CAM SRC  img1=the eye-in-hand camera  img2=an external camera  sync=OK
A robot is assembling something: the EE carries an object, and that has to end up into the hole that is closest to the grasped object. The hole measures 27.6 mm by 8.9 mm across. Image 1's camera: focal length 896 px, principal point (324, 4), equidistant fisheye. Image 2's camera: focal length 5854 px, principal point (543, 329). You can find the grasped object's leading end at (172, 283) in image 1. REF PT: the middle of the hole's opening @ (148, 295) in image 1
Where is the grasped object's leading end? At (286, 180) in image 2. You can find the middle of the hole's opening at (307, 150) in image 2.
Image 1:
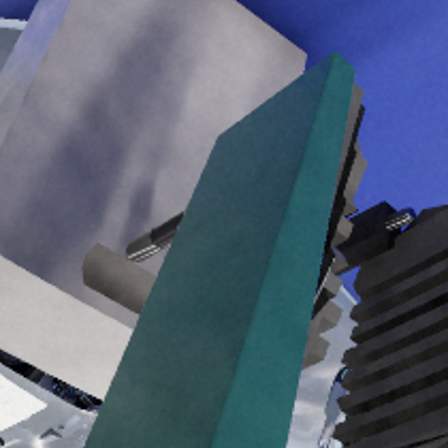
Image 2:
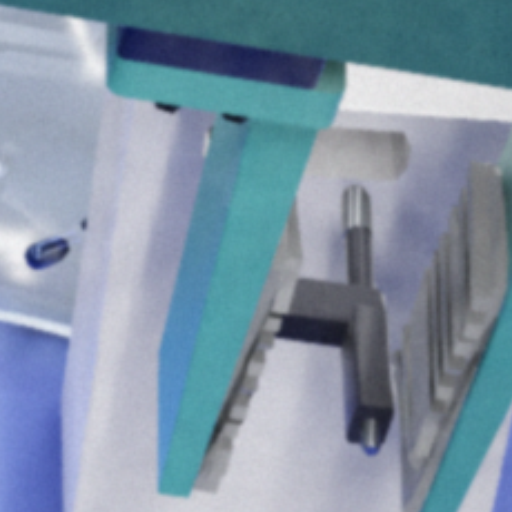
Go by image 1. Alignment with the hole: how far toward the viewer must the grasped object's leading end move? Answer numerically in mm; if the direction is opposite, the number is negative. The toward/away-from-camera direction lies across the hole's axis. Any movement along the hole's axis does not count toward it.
3.9
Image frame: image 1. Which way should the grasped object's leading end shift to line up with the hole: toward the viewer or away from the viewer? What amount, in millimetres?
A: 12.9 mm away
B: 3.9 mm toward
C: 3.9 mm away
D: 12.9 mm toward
B
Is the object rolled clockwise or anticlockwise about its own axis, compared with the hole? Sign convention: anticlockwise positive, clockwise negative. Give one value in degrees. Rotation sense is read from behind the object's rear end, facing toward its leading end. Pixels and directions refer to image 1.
-6
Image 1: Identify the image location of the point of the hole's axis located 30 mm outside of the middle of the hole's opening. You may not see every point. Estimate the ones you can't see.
(253, 240)
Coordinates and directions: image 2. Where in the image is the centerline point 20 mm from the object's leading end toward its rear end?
(292, 283)
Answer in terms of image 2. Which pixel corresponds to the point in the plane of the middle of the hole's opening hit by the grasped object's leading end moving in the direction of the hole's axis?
(285, 166)
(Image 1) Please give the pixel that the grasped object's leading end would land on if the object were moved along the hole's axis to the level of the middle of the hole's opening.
(163, 287)
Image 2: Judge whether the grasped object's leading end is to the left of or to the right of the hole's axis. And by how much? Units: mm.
left, 3.0 mm
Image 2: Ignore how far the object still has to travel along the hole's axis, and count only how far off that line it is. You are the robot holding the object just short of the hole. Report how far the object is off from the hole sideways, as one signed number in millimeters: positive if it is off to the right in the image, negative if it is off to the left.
-3.0 mm
